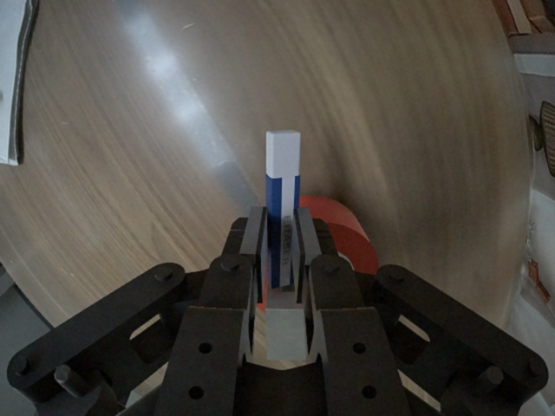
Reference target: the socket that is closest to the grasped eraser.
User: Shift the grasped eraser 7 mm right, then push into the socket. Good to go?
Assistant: No. Tilt the grasped eraser's back end 2.1 degrees away from the camera, pivoting on its leading end. Roll it 21.5 degrees clockwise, as seen from its back end. Then make that move, and slide it straight in.

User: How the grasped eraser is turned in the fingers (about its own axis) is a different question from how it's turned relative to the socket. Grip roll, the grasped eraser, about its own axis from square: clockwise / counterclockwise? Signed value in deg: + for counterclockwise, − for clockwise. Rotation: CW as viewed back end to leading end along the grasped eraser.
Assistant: 20.9

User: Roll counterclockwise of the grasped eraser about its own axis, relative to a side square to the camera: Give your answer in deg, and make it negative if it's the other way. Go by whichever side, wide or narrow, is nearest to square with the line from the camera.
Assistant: 22.3
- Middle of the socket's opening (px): [294, 286]
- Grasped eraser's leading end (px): [280, 282]
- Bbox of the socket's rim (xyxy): [281, 281, 307, 291]
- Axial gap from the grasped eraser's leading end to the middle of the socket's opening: 3 mm
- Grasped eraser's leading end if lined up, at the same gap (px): [294, 282]
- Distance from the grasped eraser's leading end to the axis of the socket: 7 mm
